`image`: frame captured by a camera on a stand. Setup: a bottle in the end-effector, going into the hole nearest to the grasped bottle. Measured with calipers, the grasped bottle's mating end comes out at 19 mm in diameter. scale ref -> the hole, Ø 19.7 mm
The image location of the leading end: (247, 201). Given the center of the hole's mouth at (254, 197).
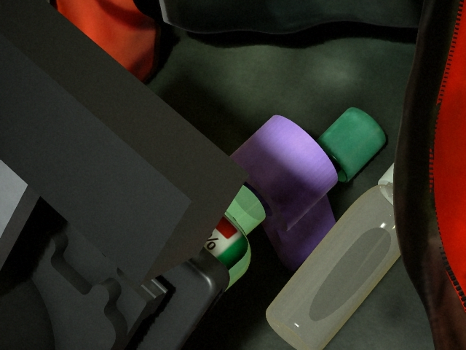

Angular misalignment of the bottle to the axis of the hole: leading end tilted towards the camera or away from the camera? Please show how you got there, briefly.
If it were straight, the bottle would be seen about 76° from end-on
It's seen about 68° from end-on
Its rear end leans 76 - 68 = 8° towards the camera, so its leading end points away from the camera
So: Away
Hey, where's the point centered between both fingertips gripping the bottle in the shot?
(115, 319)
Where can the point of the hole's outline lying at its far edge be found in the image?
(250, 201)
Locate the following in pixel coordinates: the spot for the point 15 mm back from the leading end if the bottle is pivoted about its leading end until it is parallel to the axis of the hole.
(220, 227)
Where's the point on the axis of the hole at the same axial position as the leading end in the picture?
(250, 200)
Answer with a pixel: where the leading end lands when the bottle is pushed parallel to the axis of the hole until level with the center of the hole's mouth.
(251, 198)
